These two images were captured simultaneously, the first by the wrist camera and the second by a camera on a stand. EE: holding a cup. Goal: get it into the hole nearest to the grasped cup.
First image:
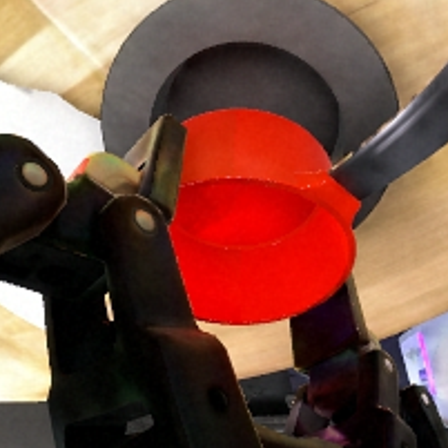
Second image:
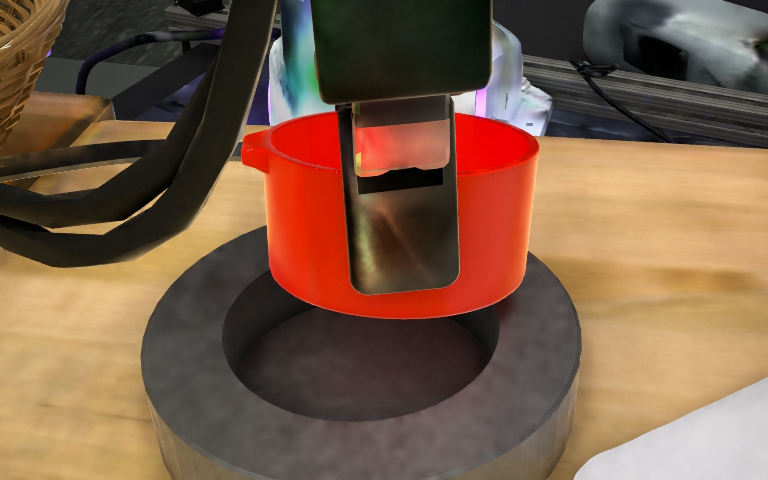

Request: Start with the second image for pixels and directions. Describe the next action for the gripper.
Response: Tilt the cup's tail end 3.4° to the left and 14.3° toward the viewer, pivoting on its leading end. Shift the cup 9.0 mm to the left and 8.6 mm toward the viewer. Then push it straight in.
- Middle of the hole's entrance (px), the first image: [244, 141]
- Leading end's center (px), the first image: [238, 188]
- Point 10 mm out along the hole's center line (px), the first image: [240, 153]
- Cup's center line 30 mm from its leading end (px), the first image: [237, 263]
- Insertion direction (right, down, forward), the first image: [0.15, -0.34, 0.93]
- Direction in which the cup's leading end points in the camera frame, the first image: [0.02, -0.54, 0.84]
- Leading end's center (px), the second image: [397, 268]
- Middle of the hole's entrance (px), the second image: [360, 322]
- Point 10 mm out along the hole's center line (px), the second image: [358, 288]
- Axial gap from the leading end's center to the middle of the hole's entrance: 8.6 mm
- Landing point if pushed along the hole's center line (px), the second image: [397, 297]
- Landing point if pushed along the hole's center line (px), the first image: [242, 175]
